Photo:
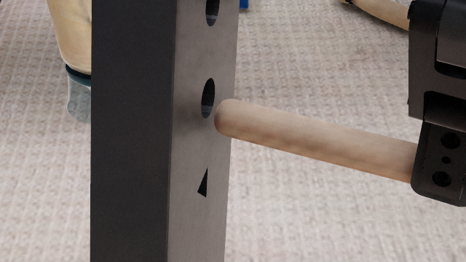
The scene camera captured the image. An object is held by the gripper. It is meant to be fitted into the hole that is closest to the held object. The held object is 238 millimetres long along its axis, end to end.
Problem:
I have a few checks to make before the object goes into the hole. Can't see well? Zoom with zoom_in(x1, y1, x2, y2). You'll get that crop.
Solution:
zoom_in(170, 30, 350, 210)
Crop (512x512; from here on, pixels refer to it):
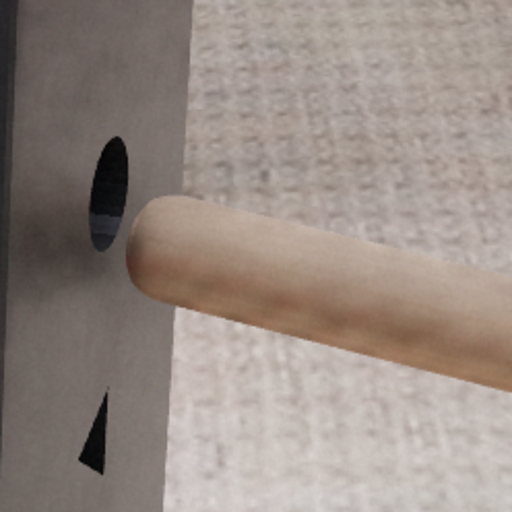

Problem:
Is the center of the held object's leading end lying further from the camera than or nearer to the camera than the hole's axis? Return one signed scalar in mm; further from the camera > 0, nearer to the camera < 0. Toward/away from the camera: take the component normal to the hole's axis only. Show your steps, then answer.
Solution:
Leading end at [138, 240], hole at [109, 194]
Gap along the axis ≈ 3.1 mm
Pushed straight in, it lands at [117, 237]
Its miss has a component of 14.0 px further from the camera
Scale that way ≈ 2.16 px/mm
Offset = 14.0 / 2.16 = 6.5 mm
So: +6.5

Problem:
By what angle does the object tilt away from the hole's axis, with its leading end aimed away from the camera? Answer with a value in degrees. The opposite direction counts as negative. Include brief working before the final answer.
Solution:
Leading end at [138, 240]
30 mm back along its center line: [339, 289]
If it were straight, that would be at [347, 271]
The difference has a component of 3.8 px nearer to the camera
At about 1.53 px/mm, that's 3.8 / 1.53 = 2.5 mm
Its rear end leans asin(2.5 / 30) = 5° that way, so its leading end points further from the camera
So: +5
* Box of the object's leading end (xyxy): [118, 196, 157, 284]
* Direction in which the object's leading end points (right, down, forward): [-0.91, -0.23, 0.35]
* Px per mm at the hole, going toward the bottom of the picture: 7.3
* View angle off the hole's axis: 73°
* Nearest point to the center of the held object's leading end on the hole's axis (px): [130, 197]
